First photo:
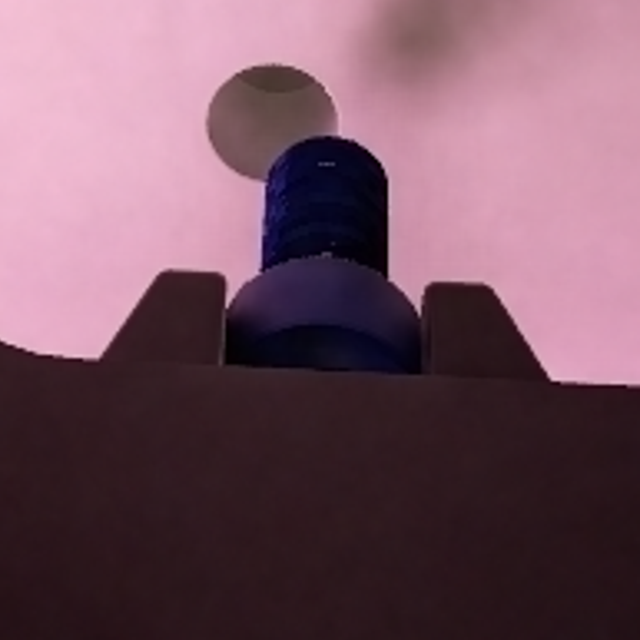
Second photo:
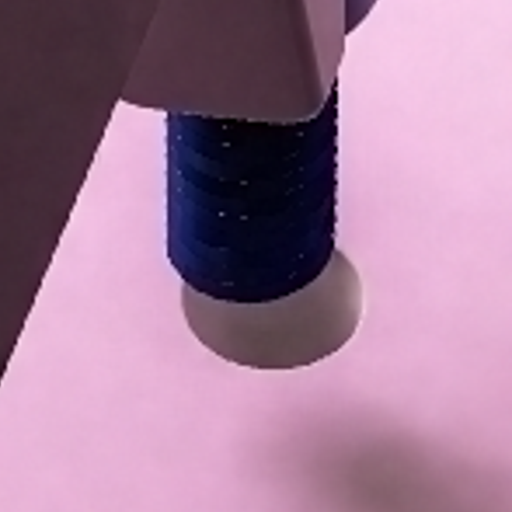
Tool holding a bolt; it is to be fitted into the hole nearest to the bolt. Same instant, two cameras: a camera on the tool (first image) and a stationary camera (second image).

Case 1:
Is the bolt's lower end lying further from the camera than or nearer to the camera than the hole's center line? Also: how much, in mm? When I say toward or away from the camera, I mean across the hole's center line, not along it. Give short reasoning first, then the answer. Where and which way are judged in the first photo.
The first photo: leading end at (327, 185), hole at (272, 124)
The second photo: leading end at (250, 244), hole at (273, 297)
Let g be the gap along the axis, d the offset away from the first photo's camera, and s the offset to the right in the first photo
s ≈ 3.9 mm
In the first photo it looks 3.9 mm out along the axis: 0.45 g + 0.89 d - 0.02 s = 3.9
In the second photo it looks 2.5 mm out along the axis: 0.64 g + 0.21 d - 0.74 s = 2.5
Solving: g = 8.3 mm, d = 0.3 mm
Answer: further, 0.3 mm
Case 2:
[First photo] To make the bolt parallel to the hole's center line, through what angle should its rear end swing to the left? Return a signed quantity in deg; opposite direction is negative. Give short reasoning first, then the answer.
Leading end at (327, 185)
20 mm back along its center line: (318, 340)
If it were straight, that would be at (322, 340)
The difference has a component of 3.2 px to the left
At about 16.35 px/mm, that's 3.2 / 16.35 = 0.2 mm
Its rear end leans asin(0.2 / 20) = 1° that way, so its leading end points to the right
Answer: -1
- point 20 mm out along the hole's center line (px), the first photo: (263, 266)
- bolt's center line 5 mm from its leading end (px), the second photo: (252, 178)
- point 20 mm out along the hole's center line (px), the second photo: (278, 34)
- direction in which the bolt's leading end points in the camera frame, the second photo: [0.00, 0.61, 0.79]
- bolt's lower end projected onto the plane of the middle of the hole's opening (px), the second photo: (249, 354)
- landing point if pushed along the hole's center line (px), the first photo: (328, 128)
